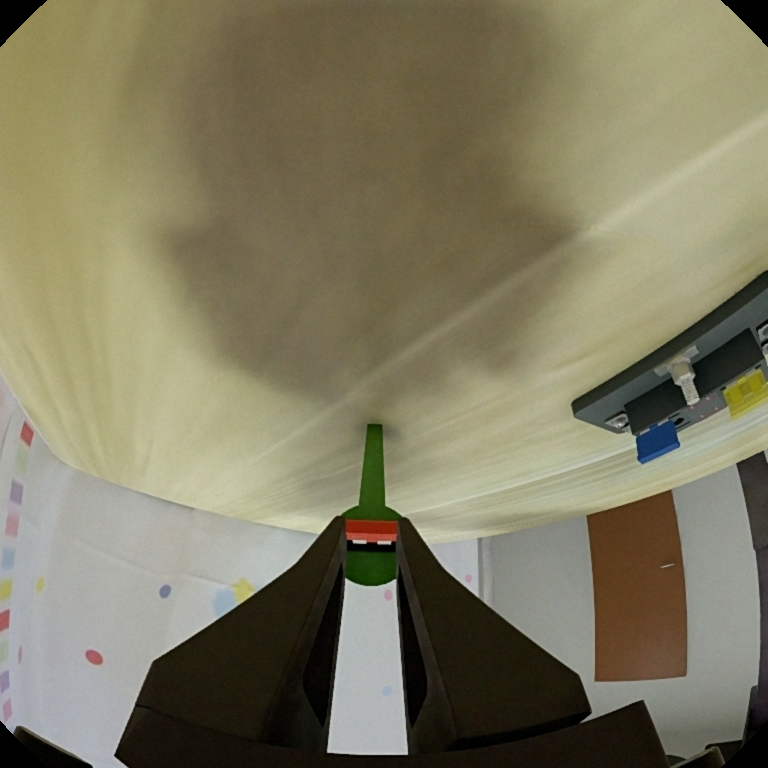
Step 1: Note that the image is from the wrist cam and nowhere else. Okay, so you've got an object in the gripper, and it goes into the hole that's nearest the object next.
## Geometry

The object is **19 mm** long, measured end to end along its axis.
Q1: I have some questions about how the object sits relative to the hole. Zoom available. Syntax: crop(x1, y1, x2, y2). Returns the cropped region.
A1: crop(330, 490, 430, 590)
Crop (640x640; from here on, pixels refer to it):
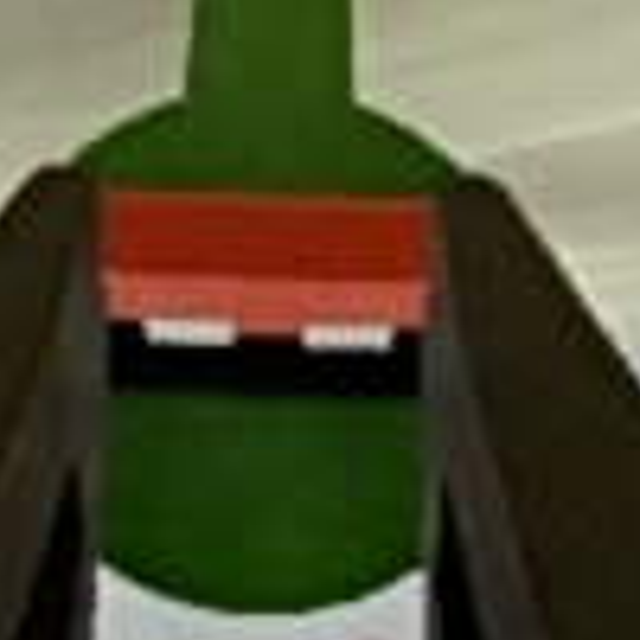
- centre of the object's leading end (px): (268, 340)
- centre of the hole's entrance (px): (261, 347)
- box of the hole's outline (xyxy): [90, 292, 430, 398]
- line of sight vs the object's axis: 16°
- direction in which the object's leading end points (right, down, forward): [-0.02, 0.66, 0.75]

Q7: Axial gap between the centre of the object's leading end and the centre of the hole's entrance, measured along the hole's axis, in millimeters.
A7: Unclear when looking along the axis: about 2 to 16 mm. A side view would settle it.
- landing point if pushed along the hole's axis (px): (268, 351)
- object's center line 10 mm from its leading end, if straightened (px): (268, 322)

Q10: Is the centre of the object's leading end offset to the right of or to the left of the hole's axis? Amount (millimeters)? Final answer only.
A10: 0 mm

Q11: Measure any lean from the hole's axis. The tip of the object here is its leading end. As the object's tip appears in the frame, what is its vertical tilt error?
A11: Tip tilted down

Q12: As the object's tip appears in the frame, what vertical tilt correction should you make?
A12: Tip tilted up

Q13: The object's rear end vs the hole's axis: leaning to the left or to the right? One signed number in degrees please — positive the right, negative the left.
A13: -1
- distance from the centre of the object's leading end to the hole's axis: 0 mm
